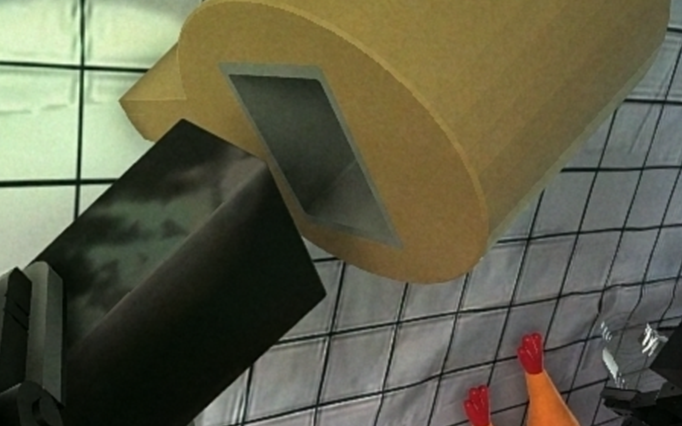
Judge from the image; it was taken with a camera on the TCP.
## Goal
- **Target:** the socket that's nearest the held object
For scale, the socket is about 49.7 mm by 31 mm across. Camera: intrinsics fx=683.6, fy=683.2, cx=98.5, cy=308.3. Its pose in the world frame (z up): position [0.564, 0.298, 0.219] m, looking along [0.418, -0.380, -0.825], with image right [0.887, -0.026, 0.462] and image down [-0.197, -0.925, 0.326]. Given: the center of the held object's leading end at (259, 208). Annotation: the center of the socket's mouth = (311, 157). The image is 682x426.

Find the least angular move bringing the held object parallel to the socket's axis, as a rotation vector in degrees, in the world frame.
[-4, 5, -1]
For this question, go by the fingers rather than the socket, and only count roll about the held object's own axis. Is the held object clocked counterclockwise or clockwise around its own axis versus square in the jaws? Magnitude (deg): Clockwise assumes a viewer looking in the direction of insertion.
clockwise, 10.2°
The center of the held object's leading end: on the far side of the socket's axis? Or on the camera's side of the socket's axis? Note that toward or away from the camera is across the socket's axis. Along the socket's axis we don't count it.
camera's side
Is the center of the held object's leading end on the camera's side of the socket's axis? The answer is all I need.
yes
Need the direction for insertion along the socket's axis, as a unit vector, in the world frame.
[0.80, 0.60, 0.00]
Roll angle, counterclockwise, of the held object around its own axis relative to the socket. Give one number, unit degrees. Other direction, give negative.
-10.2
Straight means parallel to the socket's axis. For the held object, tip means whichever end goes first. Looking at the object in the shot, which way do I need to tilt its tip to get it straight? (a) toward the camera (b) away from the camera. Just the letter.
b
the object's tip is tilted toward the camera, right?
yes
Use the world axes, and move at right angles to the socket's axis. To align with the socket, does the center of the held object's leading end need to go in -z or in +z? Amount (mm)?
-z, 5.1 mm
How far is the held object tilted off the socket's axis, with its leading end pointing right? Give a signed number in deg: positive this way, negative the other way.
+3.2
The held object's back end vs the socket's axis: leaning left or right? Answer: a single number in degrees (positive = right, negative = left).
-3.2
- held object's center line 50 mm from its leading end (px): (103, 354)
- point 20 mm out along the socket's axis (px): (257, 213)
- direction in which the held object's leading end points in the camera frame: [0.73, -0.68, 0.01]
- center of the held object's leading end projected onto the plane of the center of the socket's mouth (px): (319, 145)
